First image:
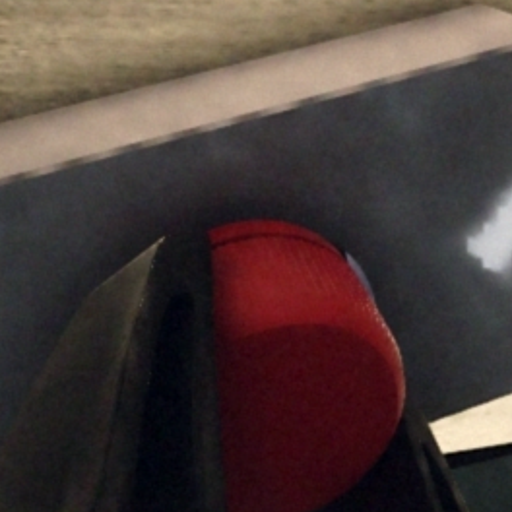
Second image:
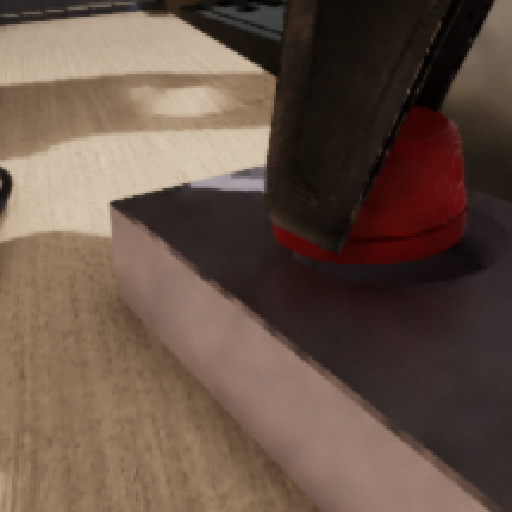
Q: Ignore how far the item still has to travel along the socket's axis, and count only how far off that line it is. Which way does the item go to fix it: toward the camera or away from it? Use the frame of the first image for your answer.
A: Away from the camera, 6 mm.
